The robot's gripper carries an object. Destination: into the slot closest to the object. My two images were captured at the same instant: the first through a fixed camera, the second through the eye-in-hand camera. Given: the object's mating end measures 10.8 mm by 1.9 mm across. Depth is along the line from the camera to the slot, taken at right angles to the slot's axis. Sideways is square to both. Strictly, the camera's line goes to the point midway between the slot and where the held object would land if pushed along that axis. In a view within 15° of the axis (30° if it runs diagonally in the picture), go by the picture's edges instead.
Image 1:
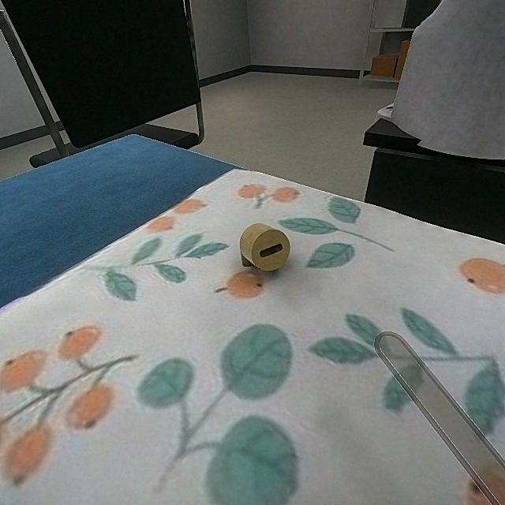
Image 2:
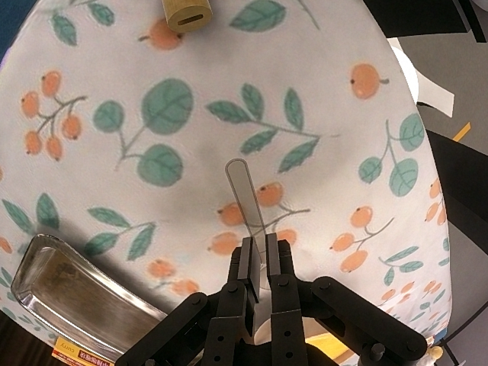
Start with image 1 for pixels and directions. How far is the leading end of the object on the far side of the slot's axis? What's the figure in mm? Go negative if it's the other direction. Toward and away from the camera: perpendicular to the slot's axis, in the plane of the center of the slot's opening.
5

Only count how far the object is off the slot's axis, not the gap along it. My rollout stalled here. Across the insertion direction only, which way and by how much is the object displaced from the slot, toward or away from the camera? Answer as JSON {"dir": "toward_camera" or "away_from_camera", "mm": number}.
{"dir": "away_from_camera", "mm": 5}

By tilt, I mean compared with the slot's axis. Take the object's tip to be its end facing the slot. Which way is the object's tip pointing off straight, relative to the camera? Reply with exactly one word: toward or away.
toward

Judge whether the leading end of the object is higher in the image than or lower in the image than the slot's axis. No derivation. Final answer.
lower

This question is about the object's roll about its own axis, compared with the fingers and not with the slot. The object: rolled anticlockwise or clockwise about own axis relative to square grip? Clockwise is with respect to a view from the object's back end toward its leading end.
clockwise
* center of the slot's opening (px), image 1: (271, 250)
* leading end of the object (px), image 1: (380, 333)
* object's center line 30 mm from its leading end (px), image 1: (463, 439)
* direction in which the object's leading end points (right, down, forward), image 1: [-0.44, -0.72, 0.54]
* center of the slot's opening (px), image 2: (190, 19)
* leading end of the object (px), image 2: (233, 159)
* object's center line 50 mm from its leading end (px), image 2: (256, 228)
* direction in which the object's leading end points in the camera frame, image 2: [-0.24, -0.75, -0.61]
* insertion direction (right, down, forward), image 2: [-0.29, -0.95, -0.08]
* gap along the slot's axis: 72 mm
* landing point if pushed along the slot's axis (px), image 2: (193, 26)
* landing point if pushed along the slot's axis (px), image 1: (274, 261)
